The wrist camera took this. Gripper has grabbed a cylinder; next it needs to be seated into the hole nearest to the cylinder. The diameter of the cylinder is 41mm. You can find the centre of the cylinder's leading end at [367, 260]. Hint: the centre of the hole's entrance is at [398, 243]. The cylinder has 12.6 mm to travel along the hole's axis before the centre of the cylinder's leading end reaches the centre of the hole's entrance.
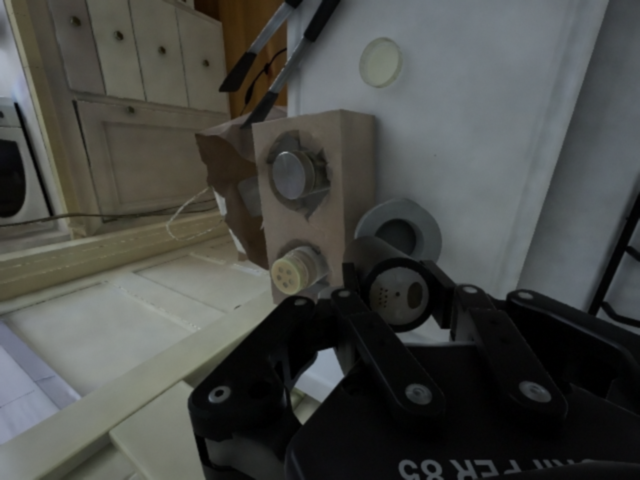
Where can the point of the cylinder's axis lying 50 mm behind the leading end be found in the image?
[380, 276]
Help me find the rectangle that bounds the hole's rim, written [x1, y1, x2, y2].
[373, 218, 424, 268]
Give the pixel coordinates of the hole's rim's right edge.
[424, 243]
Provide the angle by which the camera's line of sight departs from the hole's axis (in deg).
12°
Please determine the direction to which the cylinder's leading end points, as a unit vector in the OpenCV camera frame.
[0.02, -0.12, 0.99]
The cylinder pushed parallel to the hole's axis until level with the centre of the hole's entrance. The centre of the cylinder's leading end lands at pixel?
[366, 258]
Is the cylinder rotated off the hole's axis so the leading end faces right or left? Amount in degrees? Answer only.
left, 4°
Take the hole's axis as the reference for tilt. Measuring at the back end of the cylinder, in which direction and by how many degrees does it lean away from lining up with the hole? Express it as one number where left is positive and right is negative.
-4°
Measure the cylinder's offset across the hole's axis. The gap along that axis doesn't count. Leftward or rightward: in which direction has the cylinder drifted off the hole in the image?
Leftward
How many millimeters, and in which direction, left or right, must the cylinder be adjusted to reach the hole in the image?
26 mm, right
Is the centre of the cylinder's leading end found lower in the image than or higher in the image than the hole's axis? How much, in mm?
lower, 13 mm
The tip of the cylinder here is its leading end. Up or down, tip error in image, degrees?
Up 2°
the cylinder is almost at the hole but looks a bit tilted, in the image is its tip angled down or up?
its tip is angled up.
